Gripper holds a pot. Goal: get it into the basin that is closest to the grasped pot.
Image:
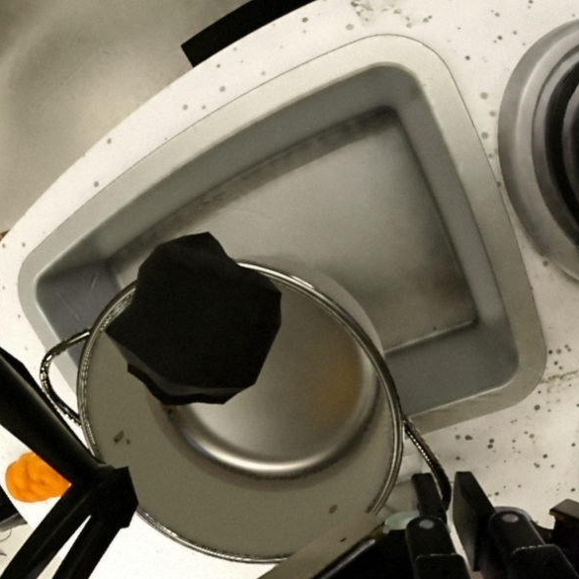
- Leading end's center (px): (264, 374)
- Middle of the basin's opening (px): (247, 317)
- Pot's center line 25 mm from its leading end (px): (250, 397)
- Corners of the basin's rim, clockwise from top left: (25, 287), (406, 53), (526, 379), (169, 497)
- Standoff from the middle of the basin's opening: 7 mm
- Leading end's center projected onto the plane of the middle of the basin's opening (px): (267, 368)
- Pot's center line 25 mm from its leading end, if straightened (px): (250, 400)
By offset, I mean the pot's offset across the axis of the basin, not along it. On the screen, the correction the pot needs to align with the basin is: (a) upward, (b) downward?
(a) upward
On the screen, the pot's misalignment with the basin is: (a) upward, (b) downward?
(b) downward
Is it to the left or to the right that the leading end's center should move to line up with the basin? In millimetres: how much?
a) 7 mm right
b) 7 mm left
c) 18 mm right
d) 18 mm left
b
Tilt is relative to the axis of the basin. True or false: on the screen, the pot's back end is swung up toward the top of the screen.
True
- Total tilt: 4°
